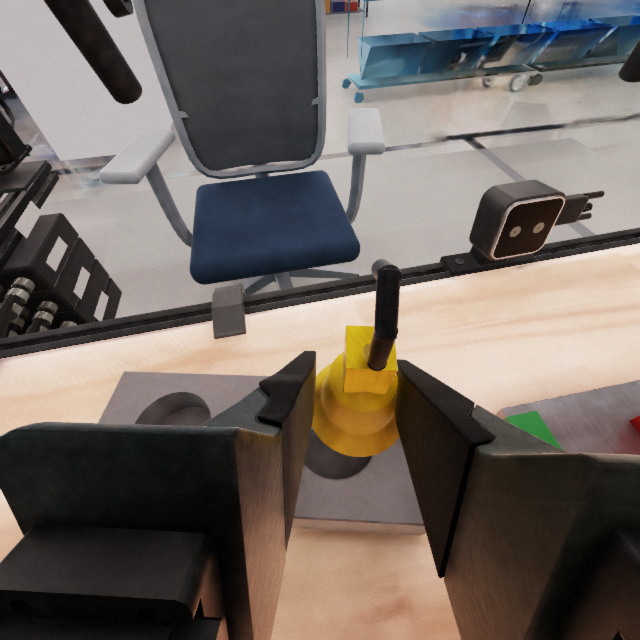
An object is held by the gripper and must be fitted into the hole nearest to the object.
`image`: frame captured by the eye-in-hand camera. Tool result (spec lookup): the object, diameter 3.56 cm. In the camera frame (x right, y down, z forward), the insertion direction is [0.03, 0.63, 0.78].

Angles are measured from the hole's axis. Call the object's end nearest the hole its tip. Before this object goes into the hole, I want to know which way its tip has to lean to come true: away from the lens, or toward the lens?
Toward the lens
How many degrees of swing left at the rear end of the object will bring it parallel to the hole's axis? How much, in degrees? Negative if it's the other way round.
+1
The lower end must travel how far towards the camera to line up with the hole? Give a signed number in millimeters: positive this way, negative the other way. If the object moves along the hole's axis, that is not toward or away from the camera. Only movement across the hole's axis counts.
-0.5
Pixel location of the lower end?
[356, 403]
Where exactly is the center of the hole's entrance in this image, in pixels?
[335, 435]
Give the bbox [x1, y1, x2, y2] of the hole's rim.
[294, 397, 375, 479]
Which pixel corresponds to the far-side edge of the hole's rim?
[339, 397]
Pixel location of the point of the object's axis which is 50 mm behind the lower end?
[374, 331]
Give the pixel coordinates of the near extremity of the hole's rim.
[330, 479]
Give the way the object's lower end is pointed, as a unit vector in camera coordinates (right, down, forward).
[0.02, 0.54, 0.84]
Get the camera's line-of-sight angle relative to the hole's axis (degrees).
19°
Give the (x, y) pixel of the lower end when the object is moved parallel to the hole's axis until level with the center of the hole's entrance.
[351, 438]
